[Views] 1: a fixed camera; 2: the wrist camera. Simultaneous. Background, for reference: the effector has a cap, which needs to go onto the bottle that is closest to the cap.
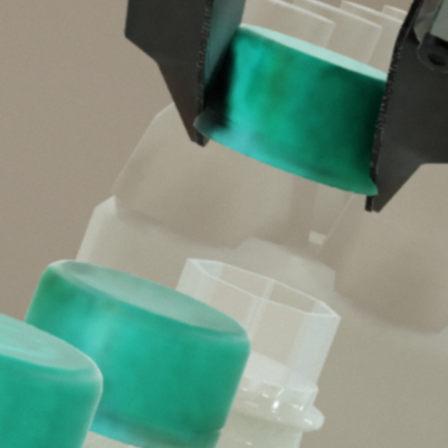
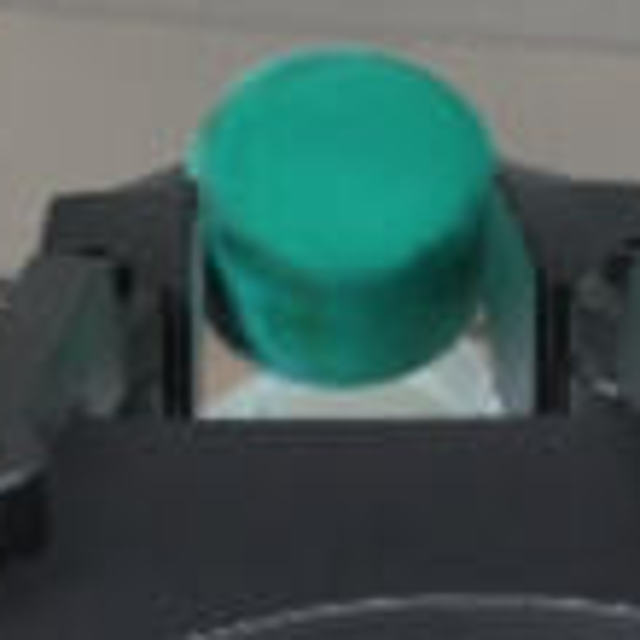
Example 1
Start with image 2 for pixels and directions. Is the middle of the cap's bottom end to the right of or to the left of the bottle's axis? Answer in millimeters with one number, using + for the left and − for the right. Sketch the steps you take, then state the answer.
Lower end at (339, 262), bottle at (374, 385)
Gap along the axis ≈ 19.1 mm
Pushed straight on, it lands at (334, 358)
Its miss has a component of 42.8 px to the left
Scale that way ≈ 9.26 px/mm
Offset = 42.8 / 9.26 = 4.6 mm
Answer: +4.6

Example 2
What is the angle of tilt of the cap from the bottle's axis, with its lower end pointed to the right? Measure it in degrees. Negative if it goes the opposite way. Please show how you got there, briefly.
Lower end at (339, 262)
10 mm back along its center line: (342, 206)
If it were straight, that would be at (342, 207)
The difference has a component of 0.5 px to the left
At about 10.16 px/mm, that's 0.5 / 10.16 = 0.0 mm
Its upper end leans asin(0.0 / 10) = 0° that way
Answer: 0

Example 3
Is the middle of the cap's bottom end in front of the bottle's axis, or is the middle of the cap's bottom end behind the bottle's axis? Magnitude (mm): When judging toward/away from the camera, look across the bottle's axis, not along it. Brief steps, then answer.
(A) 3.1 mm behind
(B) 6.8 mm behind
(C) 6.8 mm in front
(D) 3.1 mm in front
Image 2: lower end at (339, 262), bottle at (374, 385)
Image 1: lower end at (285, 161), bottle at (264, 287)
Let g be the gap along the axis, d the offset away from image 2's camera, and s the offset to the right in image 2
s ≈ -4.6 mm
In image 2 it looks 12.3 mm out along the axis: 0.51 g + 0.86 d + 0.02 s = 12.3
In image 1 it looks 19.5 mm out along the axis: 0.99 g + 0.14 d - 0.03 s = 19.5
Solving: g = 19.1 mm, d = 3.1 mm
Answer: A
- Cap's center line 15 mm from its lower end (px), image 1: (319, 70)
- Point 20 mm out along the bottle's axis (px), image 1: (309, 167)
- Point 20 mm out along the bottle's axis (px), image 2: (383, 285)
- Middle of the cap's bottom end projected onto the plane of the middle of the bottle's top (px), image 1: (242, 275)

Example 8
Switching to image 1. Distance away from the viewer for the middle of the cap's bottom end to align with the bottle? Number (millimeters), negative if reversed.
-3.9
